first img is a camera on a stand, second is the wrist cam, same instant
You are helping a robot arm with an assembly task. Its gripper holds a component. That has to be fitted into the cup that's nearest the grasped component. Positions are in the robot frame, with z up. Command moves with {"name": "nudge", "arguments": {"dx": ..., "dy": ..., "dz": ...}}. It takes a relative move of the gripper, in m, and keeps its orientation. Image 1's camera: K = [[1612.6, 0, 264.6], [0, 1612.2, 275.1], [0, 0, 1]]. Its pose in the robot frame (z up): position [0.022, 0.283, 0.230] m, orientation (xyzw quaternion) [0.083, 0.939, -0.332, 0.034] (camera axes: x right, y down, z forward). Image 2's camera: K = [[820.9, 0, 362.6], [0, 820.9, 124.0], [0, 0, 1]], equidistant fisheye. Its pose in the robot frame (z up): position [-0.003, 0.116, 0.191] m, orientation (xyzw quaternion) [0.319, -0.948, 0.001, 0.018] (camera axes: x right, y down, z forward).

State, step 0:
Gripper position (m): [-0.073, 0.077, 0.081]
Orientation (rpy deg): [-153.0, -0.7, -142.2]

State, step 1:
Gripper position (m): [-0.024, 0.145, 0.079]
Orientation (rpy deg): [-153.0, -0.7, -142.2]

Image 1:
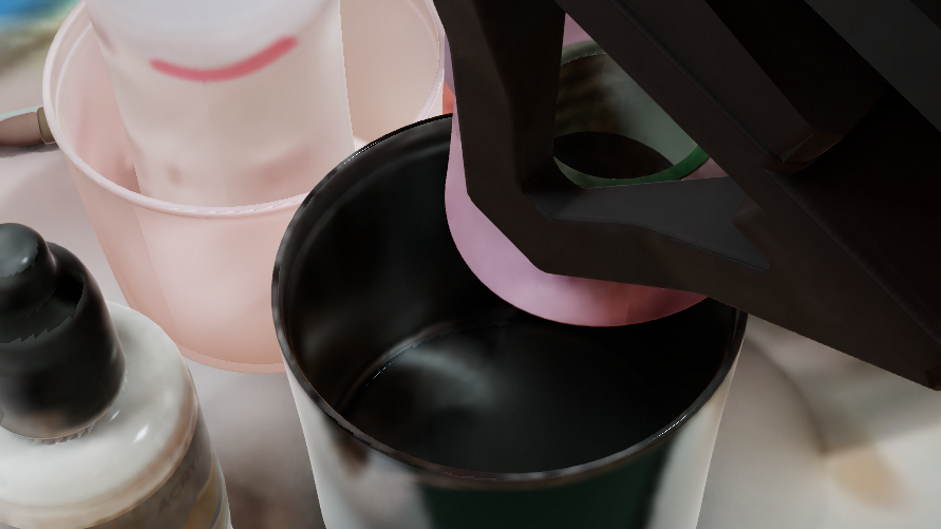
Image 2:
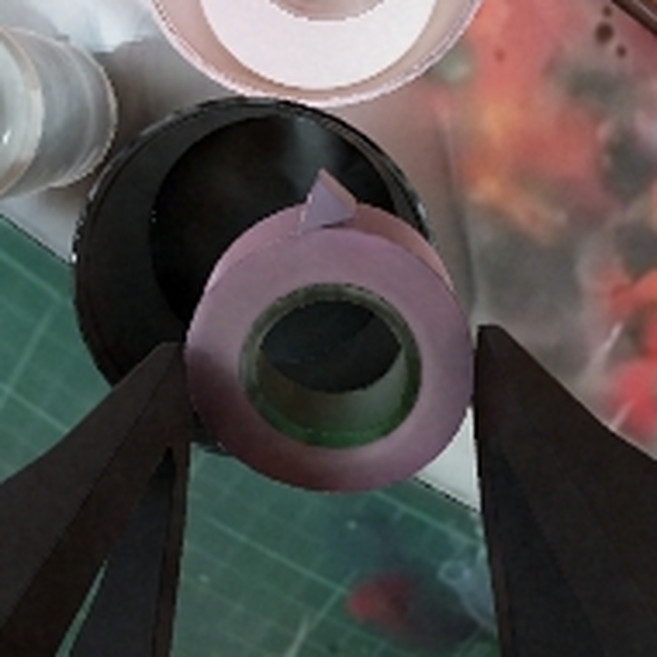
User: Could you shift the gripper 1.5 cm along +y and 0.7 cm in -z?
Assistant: {"name": "nudge", "arguments": {"dx": 0.000, "dy": 0.015, "dz": -0.007}}

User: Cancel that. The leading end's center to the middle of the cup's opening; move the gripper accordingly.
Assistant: {"name": "nudge", "arguments": {"dx": 0.014, "dy": 0.004, "dz": -0.008}}
